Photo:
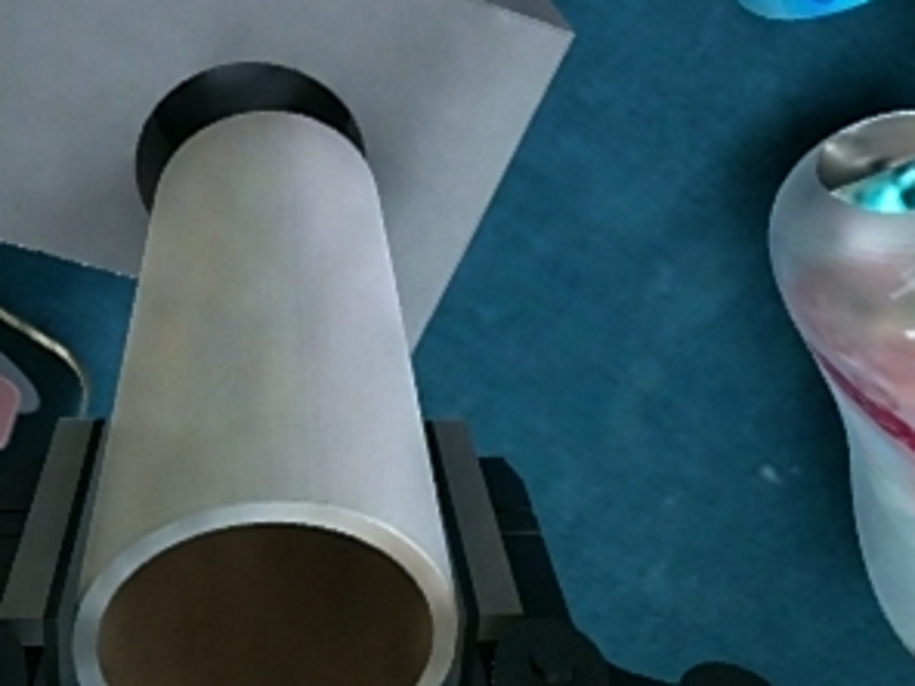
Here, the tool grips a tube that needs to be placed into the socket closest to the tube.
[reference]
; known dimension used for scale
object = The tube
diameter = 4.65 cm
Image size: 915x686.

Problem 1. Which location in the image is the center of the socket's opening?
[251, 168]
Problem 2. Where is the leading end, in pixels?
[267, 212]
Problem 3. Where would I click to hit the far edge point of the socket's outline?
[249, 266]
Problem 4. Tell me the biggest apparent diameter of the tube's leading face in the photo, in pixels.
224
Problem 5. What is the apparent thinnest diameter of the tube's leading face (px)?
193
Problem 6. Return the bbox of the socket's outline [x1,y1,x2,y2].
[134, 62, 365, 265]
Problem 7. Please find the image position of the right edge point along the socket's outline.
[367, 170]
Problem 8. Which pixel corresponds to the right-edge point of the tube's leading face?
[379, 213]
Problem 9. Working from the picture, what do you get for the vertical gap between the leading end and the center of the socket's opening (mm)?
1.8
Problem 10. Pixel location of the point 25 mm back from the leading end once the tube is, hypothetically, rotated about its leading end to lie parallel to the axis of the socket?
[266, 285]
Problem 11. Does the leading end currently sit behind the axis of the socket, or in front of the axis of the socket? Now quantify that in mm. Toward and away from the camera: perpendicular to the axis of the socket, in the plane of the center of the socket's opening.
9.3 mm behind
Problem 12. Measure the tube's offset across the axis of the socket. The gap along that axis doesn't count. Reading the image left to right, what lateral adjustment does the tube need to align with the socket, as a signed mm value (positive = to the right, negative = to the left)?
-3.4 mm
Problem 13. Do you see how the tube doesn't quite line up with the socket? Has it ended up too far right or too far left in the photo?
It's ended up too far right.
